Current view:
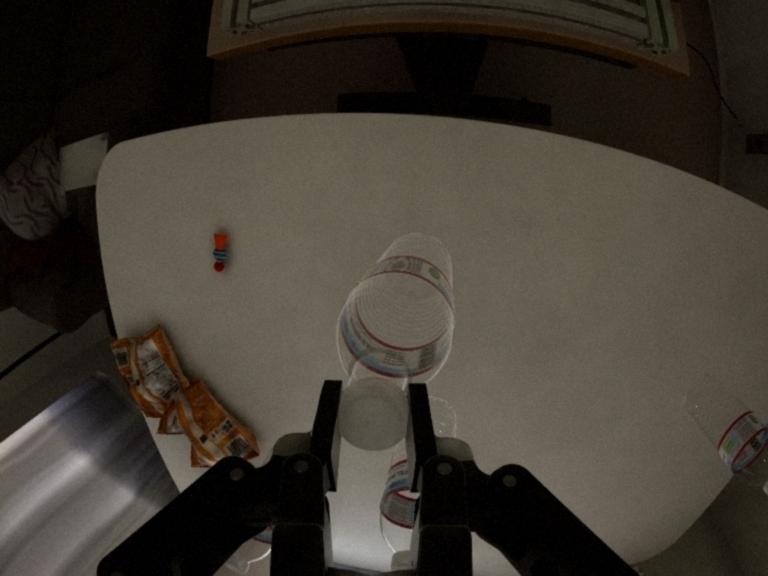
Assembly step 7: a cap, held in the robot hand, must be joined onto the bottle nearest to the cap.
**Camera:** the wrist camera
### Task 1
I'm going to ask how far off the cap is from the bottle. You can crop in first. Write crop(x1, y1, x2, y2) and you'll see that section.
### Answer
crop(310, 350, 420, 460)
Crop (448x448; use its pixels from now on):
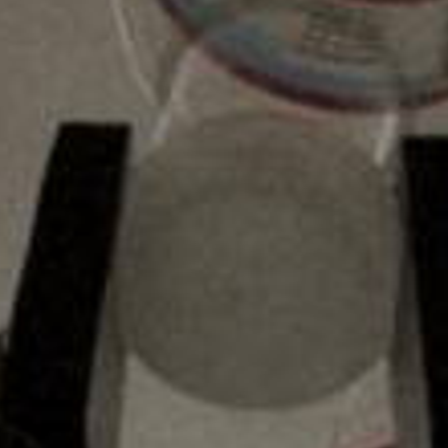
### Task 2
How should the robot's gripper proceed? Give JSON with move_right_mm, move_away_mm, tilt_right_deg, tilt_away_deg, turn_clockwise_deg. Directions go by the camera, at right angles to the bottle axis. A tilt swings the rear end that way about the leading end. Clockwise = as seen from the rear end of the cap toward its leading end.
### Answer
{"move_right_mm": -1.7, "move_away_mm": -5.8, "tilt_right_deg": -7, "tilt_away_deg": 15, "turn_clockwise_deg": 0}
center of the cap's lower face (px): (259, 240)
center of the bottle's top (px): (264, 165)
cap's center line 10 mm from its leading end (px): (258, 289)
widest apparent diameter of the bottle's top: 227 px
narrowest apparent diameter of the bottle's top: 177 px
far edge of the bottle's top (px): (239, 246)
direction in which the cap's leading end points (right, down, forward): [-0.03, -0.11, 0.99]
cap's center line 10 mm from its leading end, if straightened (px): (238, 307)
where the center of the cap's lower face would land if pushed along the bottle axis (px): (267, 213)
